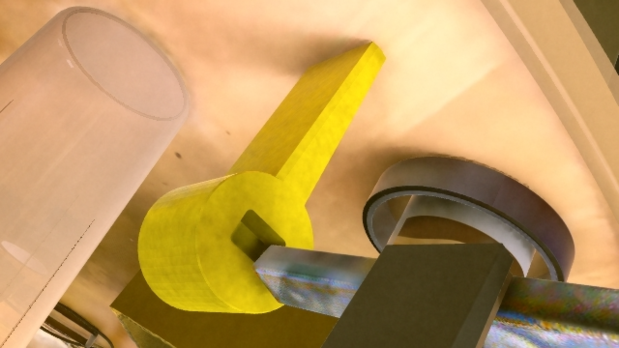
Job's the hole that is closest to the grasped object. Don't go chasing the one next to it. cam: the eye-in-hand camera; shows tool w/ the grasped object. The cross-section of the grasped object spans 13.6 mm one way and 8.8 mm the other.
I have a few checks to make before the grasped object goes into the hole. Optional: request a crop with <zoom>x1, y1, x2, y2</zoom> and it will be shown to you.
<zoom>180, 148, 380, 348</zoom>
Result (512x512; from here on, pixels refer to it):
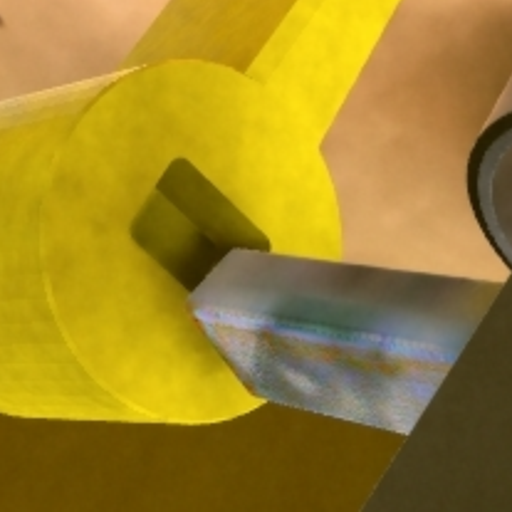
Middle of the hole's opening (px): (202, 238)
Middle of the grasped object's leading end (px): (241, 322)
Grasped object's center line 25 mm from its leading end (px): (398, 351)
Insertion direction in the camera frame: [-0.62, 0.13, 0.77]
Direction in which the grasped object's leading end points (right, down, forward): [-0.60, 0.01, 0.80]
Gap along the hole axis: 5.4 mm
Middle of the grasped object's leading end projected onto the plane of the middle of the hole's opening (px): (210, 323)
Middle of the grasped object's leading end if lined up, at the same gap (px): (233, 235)
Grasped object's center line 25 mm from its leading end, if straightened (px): (404, 316)
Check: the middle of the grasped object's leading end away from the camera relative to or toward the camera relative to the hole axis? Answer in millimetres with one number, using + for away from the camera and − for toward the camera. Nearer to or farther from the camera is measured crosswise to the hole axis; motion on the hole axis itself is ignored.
0.4
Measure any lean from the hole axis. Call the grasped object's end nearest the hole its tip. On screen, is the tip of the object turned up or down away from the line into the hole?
up
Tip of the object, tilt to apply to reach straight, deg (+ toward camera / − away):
1.9°
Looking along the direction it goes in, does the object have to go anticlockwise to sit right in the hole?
Yes
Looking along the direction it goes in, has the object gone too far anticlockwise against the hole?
No
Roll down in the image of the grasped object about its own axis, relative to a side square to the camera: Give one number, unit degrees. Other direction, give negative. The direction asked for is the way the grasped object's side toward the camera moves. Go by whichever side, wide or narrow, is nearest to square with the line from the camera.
-35.8
